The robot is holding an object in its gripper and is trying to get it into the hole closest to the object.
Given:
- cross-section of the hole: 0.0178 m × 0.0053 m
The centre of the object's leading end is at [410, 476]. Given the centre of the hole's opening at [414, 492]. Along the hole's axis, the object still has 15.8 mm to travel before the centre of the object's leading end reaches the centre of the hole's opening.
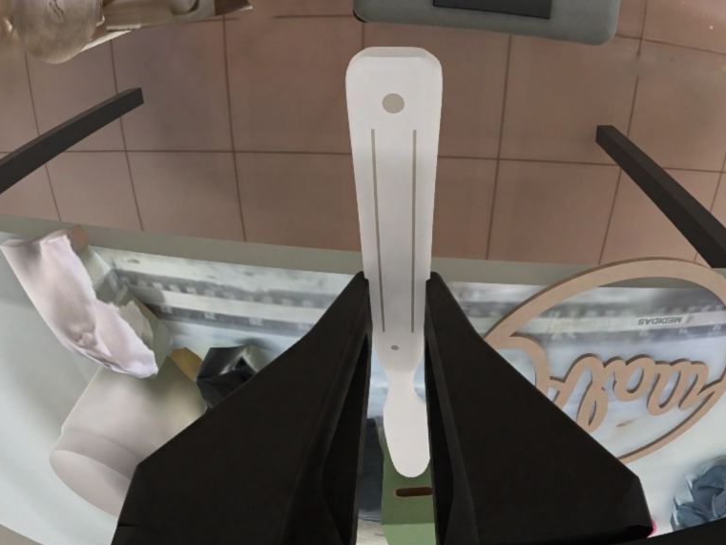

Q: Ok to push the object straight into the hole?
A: Not yet. Swing the object's tail end 4 degrees left and 14 degrees away from the camera, pivoting on its leading end. Then slide it straight in.
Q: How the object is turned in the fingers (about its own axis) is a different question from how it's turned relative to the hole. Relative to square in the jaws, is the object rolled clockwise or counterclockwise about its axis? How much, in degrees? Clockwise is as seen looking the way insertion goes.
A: Clockwise, 1 degree
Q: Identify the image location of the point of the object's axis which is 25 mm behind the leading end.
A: [410, 457]
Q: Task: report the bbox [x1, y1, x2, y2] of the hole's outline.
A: [395, 487, 432, 496]
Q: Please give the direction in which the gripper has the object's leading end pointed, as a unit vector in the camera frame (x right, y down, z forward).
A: [-0.02, 0.78, 0.62]
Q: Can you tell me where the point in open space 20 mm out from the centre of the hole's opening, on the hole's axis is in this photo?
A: [409, 471]
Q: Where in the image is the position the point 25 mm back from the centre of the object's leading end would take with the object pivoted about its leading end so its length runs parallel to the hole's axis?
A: [404, 446]
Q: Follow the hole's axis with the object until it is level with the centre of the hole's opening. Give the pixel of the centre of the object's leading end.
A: [414, 492]
